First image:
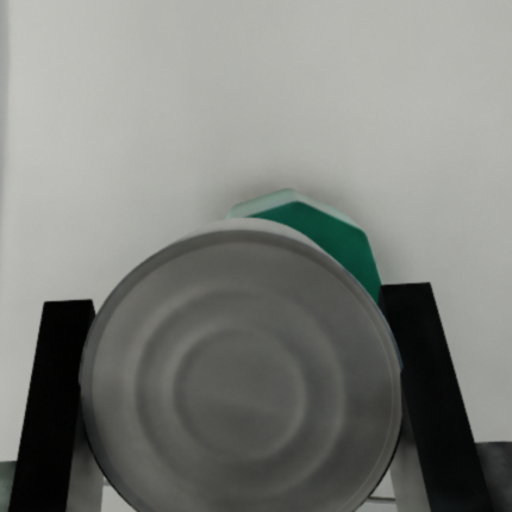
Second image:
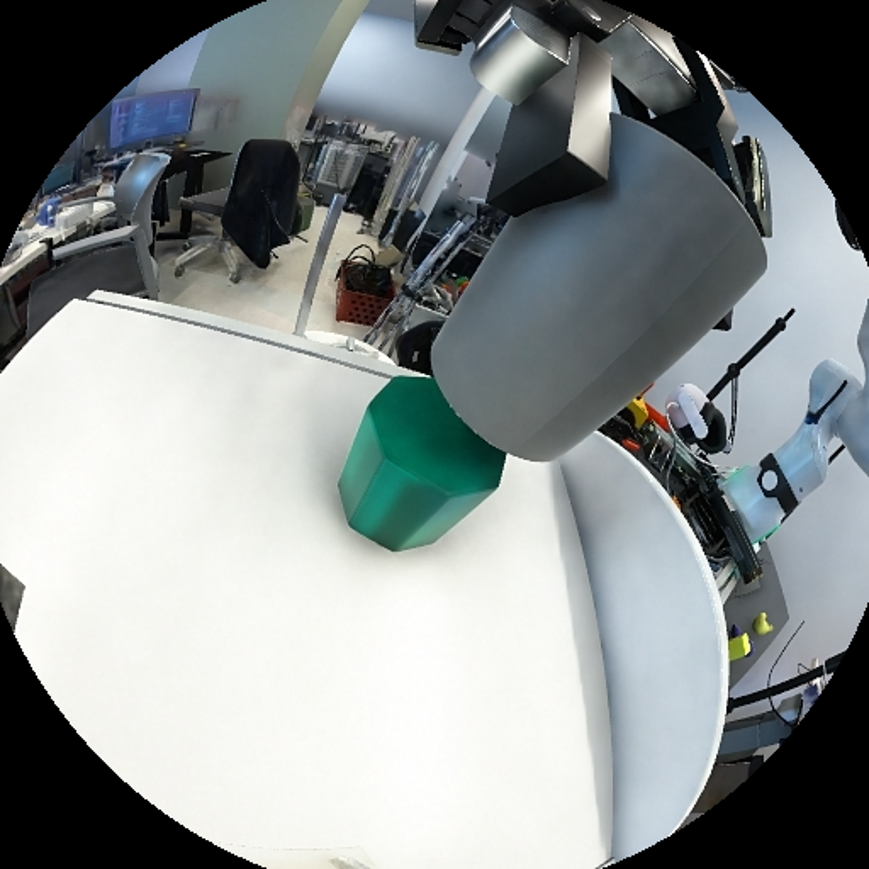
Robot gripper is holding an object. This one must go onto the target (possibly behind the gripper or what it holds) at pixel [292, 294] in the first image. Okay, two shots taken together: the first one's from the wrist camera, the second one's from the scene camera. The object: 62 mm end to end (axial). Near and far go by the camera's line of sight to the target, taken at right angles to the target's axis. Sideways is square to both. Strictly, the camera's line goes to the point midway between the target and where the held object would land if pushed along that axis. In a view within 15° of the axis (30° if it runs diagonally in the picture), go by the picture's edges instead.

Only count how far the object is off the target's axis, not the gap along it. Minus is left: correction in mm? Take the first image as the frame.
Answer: 10.2 mm
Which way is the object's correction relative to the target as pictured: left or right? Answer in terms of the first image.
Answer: Right
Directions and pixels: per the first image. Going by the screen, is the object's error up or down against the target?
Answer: The error is down on the screen.
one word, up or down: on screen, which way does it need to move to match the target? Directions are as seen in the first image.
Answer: up
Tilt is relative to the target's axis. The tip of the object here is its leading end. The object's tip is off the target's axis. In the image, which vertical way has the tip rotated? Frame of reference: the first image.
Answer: Down
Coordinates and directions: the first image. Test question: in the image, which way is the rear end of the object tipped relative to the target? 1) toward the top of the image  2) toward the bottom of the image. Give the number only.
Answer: 1
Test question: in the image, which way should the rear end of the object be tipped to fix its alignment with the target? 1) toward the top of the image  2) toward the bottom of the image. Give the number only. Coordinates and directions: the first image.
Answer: 2
